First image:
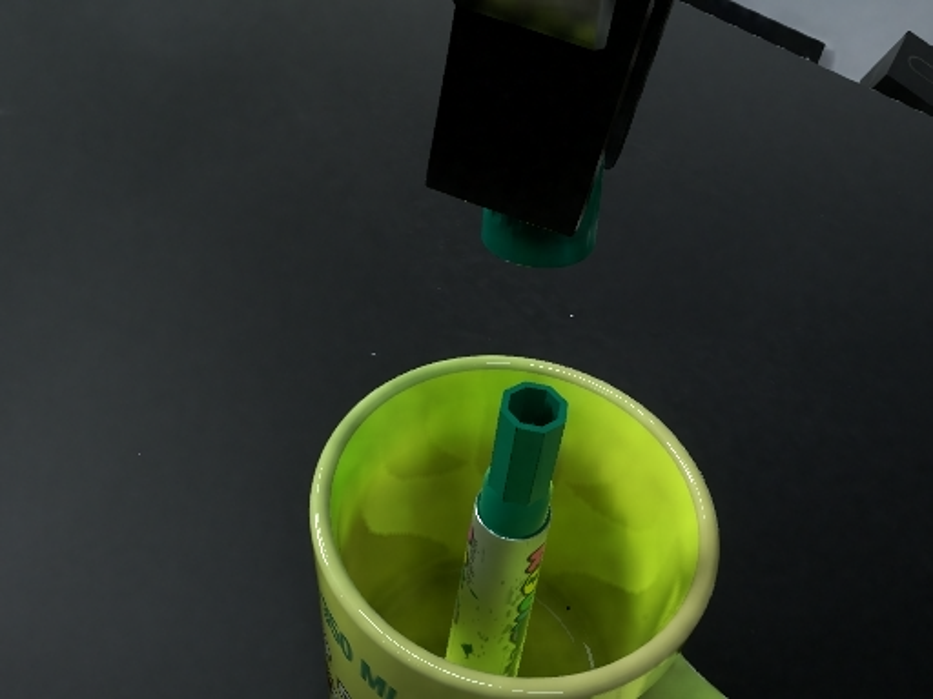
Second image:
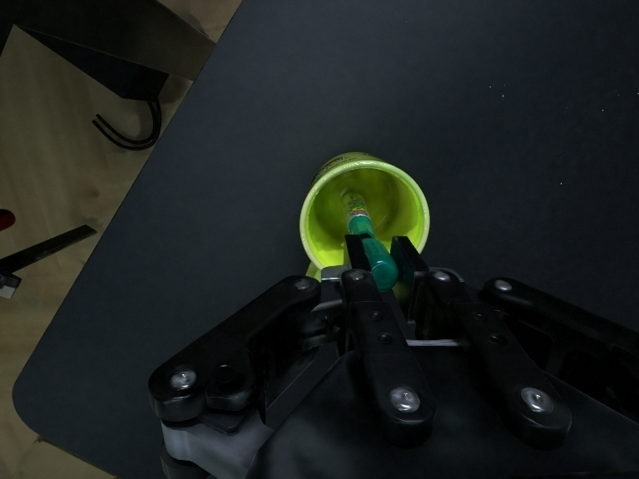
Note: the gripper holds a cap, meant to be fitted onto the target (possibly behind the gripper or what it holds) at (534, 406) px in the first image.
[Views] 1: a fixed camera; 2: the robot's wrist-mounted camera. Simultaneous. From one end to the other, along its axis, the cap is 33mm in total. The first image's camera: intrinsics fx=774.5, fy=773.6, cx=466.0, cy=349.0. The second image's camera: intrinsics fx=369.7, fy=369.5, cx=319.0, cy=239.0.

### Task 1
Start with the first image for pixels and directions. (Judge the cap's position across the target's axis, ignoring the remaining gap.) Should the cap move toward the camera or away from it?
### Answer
away
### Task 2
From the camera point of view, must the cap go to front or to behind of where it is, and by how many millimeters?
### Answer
To behind, 0.9 mm
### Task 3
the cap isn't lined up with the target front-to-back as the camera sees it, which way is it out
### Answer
forward, toward the camera
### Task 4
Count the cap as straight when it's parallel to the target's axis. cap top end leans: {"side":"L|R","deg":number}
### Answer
{"side":"L","deg":4}
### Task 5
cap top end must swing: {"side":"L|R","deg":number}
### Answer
{"side":"R","deg":4}
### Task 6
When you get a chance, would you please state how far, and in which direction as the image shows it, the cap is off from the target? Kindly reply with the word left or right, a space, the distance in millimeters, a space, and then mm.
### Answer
left 4.4 mm
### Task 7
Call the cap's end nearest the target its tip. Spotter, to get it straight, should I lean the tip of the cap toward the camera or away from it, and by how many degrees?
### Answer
Away from the camera, 3°
